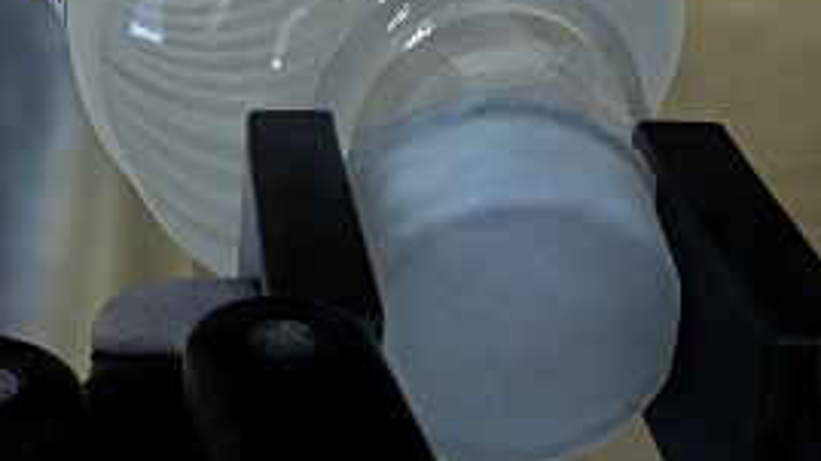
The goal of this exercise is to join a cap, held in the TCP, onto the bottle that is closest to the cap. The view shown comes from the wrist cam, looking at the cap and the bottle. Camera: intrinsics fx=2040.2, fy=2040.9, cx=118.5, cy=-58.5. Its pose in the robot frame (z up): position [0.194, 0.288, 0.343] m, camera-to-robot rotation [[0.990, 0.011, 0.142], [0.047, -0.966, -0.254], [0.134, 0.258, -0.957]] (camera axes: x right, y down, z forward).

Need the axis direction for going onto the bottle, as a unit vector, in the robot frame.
[0.00, 0.00, -1.00]
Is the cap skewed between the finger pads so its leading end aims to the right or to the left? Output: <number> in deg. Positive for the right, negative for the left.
0
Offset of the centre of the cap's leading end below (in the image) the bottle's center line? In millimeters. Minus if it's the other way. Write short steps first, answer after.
Leading end at [484, 245], bottle at [519, 184]
Gap along the axis ≈ 6.4 mm
Pushed straight on, it lands at [460, 214]
Its miss has a component of 26.3 px toward the bottom of the picture
Scale that way ≈ 11.26 px/mm
Offset = 26.3 / 11.26 = 2.3 mm
=> 2.3
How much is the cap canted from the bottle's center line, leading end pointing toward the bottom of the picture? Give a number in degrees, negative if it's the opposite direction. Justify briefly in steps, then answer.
Leading end at [484, 245]
10 mm back along its center line: [505, 324]
If it were straight, that would be at [524, 298]
The difference has a component of 26.8 px toward the bottom of the picture
At about 12.19 px/mm, that's 26.8 / 12.19 = 2.2 mm
Its back end leans asin(2.2 / 10) = 13° that way, so its leading end points toward the top of the picture
=> -13
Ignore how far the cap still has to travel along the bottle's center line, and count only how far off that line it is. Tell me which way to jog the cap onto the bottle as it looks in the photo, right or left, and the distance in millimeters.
Right, 5.0 millimeters
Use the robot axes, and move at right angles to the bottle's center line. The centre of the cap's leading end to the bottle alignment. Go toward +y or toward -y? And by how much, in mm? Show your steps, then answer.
Move to the right ≈ 5.0 mm, along [1.00, 0.05, 0.00]
Move toward the bottom of the picture ≈ -2.3 mm, along [0.05, -1.00, 0.00]
y: 5.0 × 0.05 + -2.3 × -1.0 = 2.6 mm
=> 2.6 mm +y
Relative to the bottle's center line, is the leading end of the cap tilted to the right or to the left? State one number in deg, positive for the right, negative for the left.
7
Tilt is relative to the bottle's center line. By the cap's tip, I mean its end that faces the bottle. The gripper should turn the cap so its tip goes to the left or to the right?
So the tip goes to the left.
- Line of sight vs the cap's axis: 37°
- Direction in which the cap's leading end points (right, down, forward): [0.00, -0.47, 0.88]
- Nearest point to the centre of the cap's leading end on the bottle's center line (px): [545, 214]
